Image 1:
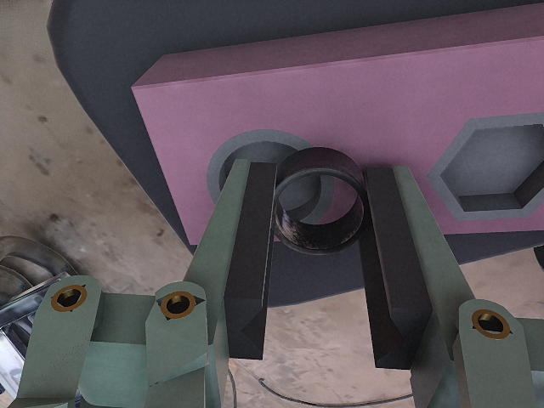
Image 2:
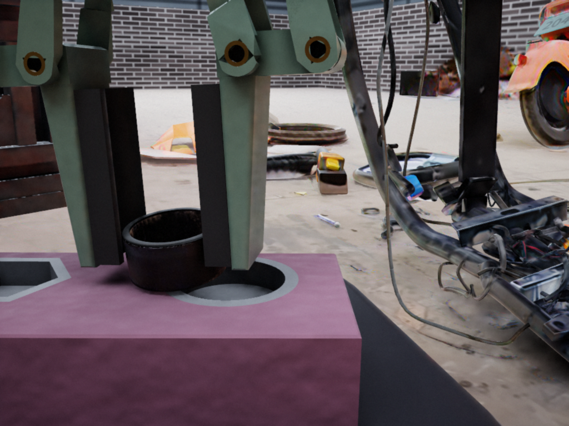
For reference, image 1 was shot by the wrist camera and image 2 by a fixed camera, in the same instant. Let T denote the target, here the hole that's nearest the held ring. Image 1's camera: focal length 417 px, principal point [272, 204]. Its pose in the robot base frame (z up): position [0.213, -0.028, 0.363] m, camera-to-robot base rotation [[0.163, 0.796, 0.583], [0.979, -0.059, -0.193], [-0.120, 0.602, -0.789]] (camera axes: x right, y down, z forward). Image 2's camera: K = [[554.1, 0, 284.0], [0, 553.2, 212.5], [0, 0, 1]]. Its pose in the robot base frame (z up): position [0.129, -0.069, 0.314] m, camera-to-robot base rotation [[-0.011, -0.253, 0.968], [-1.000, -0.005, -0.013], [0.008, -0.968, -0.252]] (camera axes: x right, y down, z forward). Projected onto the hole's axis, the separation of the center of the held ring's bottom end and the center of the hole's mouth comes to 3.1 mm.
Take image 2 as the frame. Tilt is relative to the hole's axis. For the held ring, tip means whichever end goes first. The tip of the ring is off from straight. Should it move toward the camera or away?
toward

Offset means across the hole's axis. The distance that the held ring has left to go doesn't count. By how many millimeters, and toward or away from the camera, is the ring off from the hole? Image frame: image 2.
3 mm away from the camera.

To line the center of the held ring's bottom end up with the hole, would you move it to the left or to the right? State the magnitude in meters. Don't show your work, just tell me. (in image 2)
0.015 m right

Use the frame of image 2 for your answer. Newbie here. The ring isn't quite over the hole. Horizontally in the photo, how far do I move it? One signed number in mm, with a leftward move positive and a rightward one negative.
-15 mm

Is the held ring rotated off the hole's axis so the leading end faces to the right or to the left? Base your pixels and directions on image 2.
Right

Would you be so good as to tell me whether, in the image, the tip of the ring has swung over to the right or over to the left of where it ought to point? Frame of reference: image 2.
It has swung 5° over to the right.
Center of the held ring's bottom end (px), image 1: [317, 190]
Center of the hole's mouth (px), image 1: [269, 187]
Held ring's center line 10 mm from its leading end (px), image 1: [318, 206]
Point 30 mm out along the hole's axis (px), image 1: [255, 250]
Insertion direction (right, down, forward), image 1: [0.12, -0.60, 0.79]
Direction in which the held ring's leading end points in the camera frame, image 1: [0.06, -0.50, 0.87]
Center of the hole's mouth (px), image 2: [230, 278]
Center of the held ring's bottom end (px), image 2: [179, 267]
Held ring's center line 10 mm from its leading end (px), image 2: [174, 238]
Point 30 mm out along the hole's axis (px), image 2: [228, 182]
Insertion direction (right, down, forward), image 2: [-0.01, 0.97, 0.25]
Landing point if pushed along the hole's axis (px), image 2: [179, 277]
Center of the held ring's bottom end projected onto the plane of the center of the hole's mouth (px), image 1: [317, 185]

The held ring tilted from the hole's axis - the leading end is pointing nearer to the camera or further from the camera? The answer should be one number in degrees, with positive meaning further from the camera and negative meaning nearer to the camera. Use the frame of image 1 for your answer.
8
